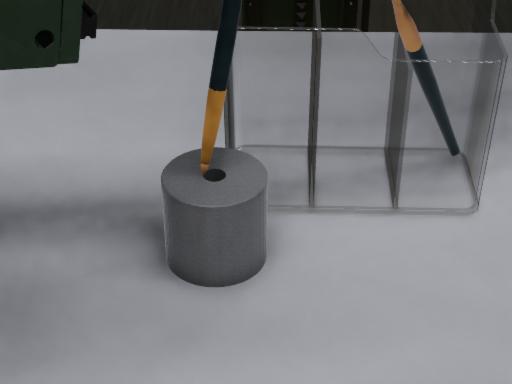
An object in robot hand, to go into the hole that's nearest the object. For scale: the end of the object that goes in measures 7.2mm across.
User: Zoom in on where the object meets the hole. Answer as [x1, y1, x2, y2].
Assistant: [170, 120, 270, 220]
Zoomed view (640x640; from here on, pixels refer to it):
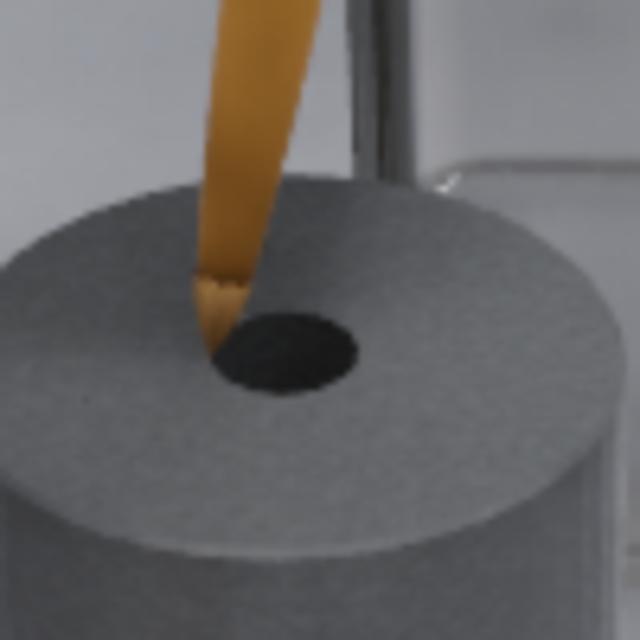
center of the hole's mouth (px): (284, 353)
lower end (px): (210, 355)
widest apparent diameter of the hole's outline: 148 px
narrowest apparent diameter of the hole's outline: 82 px
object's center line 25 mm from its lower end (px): (266, 28)
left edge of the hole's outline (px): (210, 355)
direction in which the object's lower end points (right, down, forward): [-0.18, 0.86, 0.48]
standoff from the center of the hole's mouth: 0.3 mm
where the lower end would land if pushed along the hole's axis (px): (210, 359)
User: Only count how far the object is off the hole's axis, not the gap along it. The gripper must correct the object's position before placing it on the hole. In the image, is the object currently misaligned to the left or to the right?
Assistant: To the left
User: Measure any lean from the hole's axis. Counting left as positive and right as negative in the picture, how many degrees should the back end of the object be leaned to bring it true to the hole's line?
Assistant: 10°
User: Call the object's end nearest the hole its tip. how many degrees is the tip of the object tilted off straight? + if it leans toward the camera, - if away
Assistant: +5°
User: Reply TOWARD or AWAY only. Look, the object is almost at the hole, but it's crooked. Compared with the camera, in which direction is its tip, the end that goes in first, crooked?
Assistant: TOWARD
